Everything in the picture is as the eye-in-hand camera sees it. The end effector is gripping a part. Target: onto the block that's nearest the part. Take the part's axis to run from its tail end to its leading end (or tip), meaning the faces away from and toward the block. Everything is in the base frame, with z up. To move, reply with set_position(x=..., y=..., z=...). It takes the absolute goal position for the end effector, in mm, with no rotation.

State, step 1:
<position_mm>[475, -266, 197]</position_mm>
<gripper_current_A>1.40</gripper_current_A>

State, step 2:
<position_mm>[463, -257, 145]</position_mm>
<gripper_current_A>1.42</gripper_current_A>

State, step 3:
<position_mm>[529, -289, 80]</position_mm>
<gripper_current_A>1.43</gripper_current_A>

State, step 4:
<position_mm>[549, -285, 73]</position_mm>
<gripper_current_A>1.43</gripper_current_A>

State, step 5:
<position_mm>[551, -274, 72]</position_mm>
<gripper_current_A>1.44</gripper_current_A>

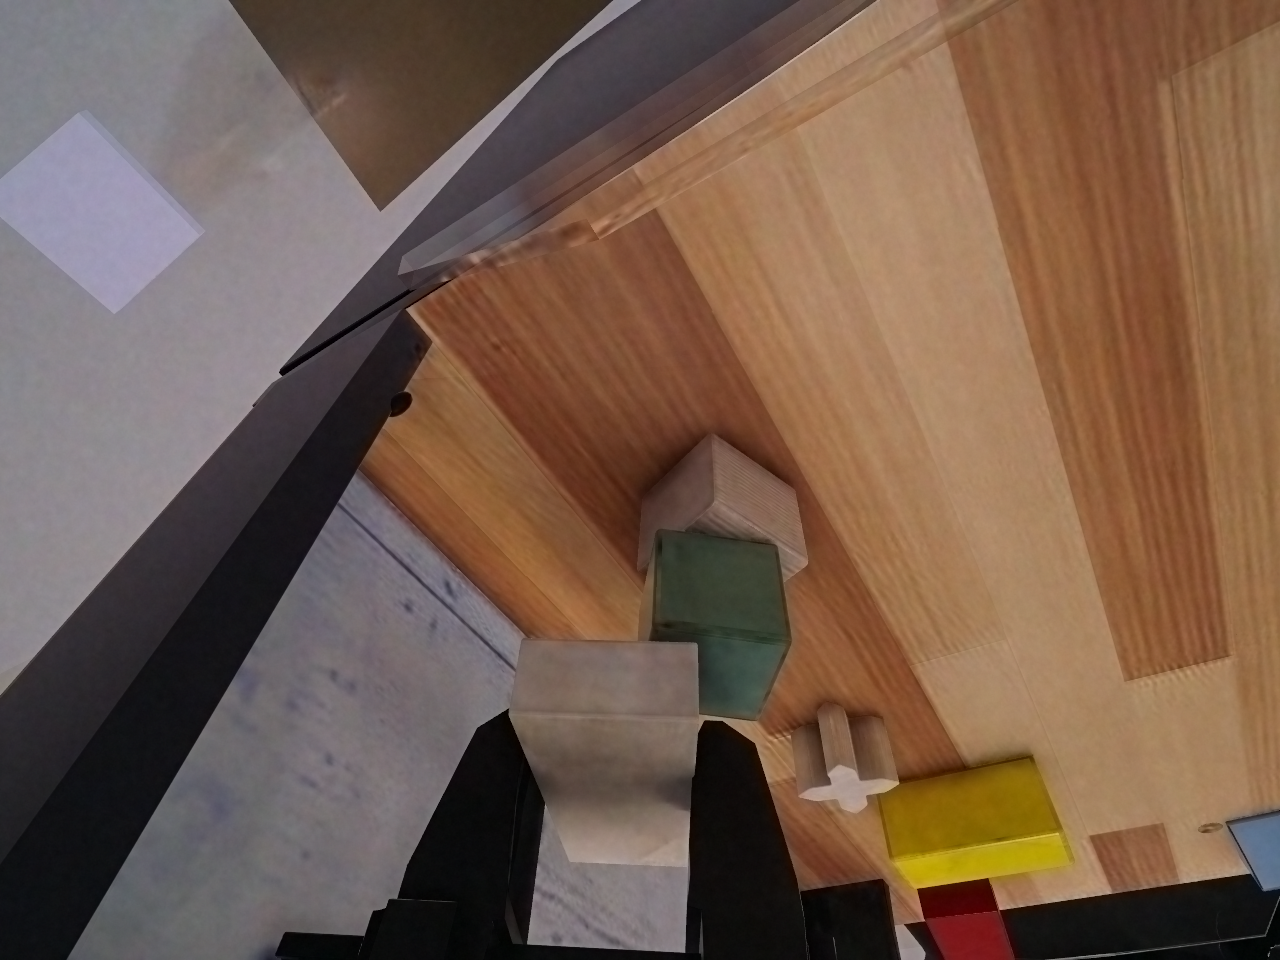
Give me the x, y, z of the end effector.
[551, -274, 72]

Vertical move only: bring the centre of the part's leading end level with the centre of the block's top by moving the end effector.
set_position(x=551, y=-274, z=63)

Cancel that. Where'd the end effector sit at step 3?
[529, -289, 80]
